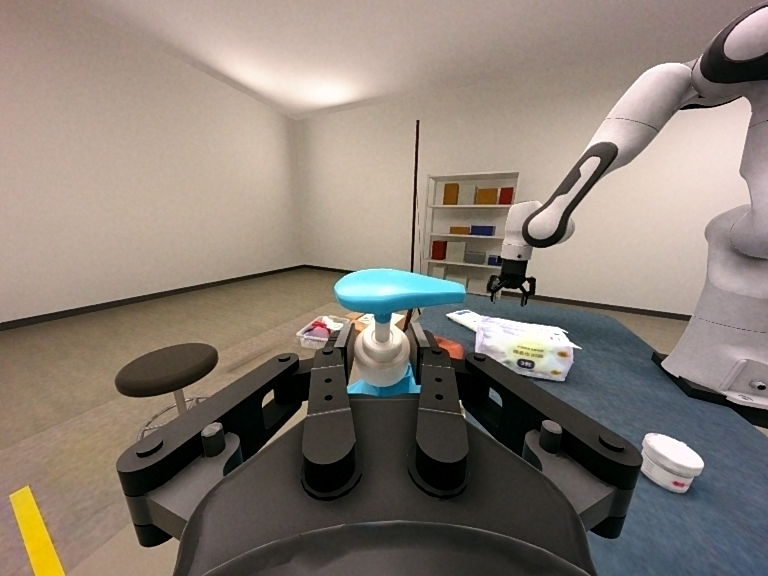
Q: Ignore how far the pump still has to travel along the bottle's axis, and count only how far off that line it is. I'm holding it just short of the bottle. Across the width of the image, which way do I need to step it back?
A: To the right.

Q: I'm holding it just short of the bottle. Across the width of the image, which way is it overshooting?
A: To the left.

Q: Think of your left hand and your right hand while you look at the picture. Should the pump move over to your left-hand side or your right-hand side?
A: It should move over to the right-hand side.

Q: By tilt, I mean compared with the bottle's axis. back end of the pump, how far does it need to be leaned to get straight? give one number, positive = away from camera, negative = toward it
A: +24°

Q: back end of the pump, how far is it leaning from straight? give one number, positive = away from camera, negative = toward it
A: -24°

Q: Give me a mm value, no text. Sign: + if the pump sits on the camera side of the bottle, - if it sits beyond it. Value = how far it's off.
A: 14.0

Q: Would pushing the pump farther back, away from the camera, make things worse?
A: No

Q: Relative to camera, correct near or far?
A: Far
